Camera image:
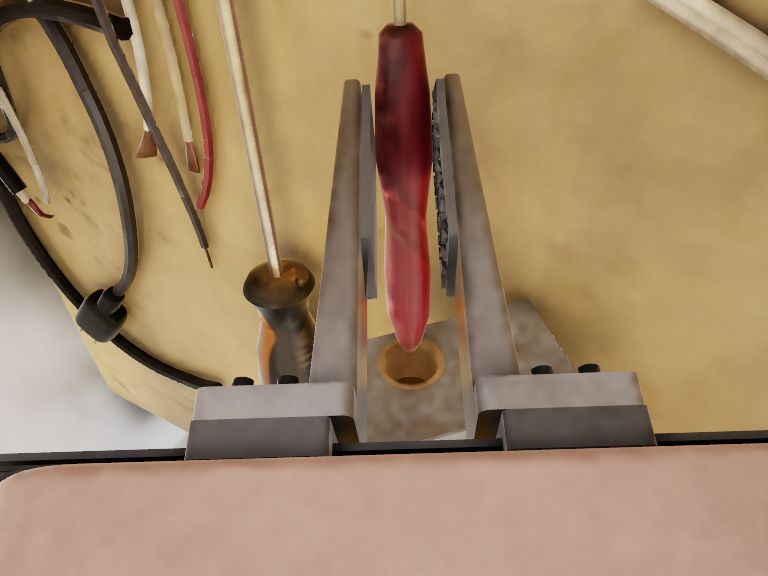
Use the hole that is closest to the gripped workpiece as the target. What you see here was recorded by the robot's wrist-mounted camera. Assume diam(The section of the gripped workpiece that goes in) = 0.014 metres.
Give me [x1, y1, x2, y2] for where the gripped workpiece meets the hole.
[280, 210, 500, 430]
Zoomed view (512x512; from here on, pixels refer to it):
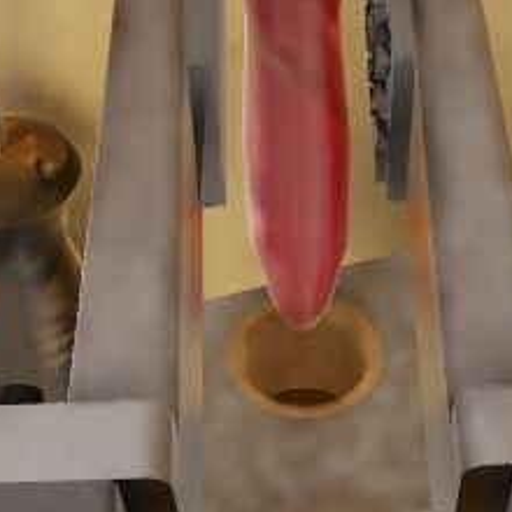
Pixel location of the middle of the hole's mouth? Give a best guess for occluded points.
[304, 353]
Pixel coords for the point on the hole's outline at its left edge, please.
[238, 354]
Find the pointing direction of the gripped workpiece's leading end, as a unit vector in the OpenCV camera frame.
[0.05, 0.76, 0.65]
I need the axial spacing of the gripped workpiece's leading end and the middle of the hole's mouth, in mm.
5
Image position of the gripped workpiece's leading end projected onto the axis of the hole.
[304, 333]
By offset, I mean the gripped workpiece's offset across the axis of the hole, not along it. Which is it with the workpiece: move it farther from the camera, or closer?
Move it closer to the camera, 2 mm.
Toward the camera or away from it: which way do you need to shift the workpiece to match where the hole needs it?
Toward
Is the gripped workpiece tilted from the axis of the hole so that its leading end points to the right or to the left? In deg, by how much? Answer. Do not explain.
1° right
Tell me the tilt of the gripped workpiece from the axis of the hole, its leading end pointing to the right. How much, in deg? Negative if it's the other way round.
1
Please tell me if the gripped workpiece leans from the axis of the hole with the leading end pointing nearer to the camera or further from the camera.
Nearer
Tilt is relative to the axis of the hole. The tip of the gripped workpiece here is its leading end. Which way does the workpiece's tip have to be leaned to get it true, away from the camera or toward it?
Away
